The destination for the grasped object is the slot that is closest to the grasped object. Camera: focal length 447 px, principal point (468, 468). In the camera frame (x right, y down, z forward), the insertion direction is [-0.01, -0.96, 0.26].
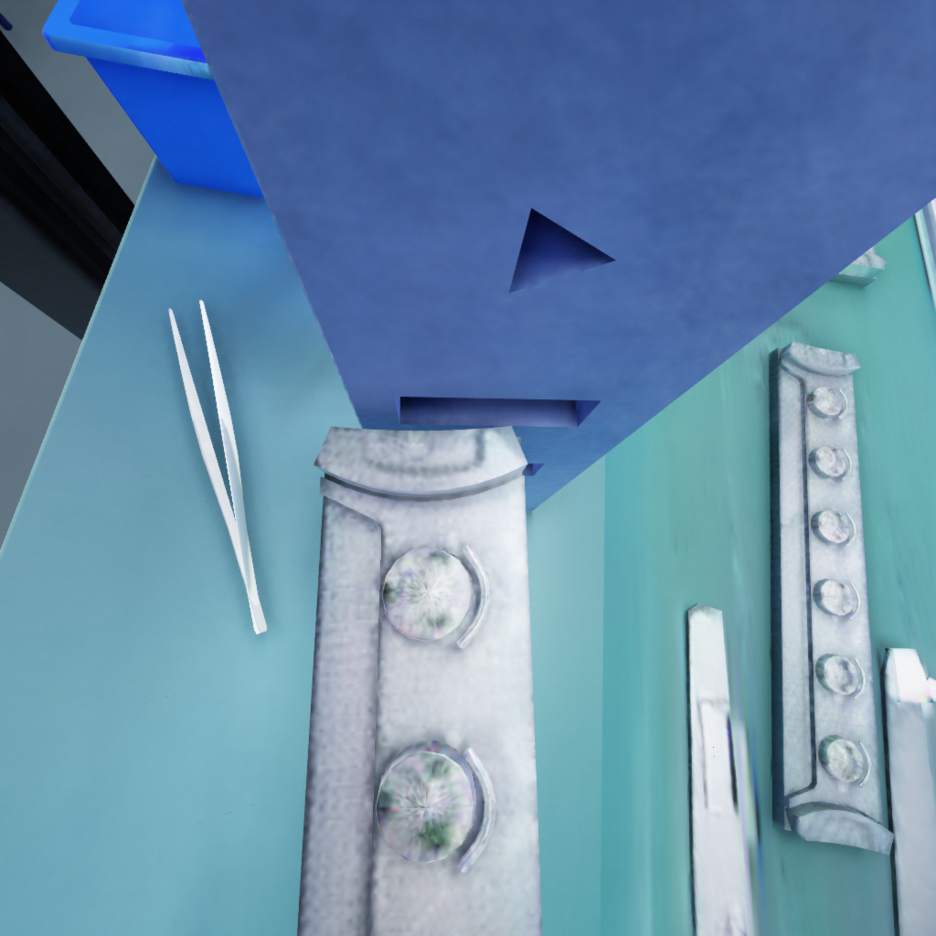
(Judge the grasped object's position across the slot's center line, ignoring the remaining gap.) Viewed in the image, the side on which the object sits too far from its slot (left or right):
Left

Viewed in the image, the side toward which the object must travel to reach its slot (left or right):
Right

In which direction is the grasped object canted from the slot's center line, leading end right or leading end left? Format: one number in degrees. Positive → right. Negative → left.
0

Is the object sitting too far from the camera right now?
No

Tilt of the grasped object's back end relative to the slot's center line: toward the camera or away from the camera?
away

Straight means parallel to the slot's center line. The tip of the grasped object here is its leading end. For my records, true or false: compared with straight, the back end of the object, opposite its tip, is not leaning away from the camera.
False

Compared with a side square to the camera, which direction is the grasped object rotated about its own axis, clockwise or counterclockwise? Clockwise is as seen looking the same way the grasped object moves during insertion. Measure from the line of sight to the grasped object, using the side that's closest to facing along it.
counterclockwise

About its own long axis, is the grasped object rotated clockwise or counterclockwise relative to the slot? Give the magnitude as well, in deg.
counterclockwise, 3°

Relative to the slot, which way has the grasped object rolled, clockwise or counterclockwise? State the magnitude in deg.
counterclockwise, 3°

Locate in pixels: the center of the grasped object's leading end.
(424, 436)

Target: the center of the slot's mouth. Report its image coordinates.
(494, 413)

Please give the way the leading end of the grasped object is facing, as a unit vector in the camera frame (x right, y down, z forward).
[-0.01, -0.98, 0.22]

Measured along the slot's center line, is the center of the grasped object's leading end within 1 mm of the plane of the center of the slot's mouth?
no

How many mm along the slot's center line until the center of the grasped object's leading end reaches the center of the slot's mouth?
5.3 mm

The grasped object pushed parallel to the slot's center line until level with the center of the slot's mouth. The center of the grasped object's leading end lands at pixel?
(424, 412)

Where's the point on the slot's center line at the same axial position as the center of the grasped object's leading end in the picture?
(495, 437)
